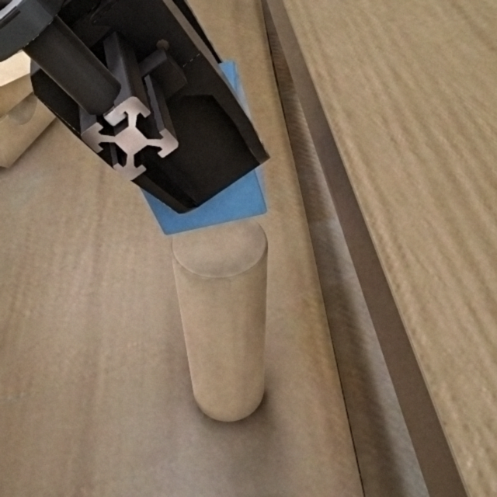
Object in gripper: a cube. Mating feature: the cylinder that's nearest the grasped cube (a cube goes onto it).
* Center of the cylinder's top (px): (219, 241)
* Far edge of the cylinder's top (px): (216, 207)
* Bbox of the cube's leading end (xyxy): [164, 150, 268, 237]
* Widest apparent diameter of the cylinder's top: 97 px
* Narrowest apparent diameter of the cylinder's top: 70 px
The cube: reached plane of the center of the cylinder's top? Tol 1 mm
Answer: No
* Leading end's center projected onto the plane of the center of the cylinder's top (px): (218, 240)
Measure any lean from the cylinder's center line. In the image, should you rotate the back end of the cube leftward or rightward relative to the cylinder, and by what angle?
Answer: Rightward, 13.9°
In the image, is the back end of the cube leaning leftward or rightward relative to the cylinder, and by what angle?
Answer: Leftward, 13.9°
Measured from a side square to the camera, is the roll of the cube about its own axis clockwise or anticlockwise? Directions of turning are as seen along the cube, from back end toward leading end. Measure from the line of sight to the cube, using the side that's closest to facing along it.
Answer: Clockwise
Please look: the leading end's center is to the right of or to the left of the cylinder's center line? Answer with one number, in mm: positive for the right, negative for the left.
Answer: 0
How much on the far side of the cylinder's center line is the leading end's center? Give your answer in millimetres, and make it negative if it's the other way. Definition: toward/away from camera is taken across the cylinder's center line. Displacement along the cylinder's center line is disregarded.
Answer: 0
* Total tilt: 13.9°
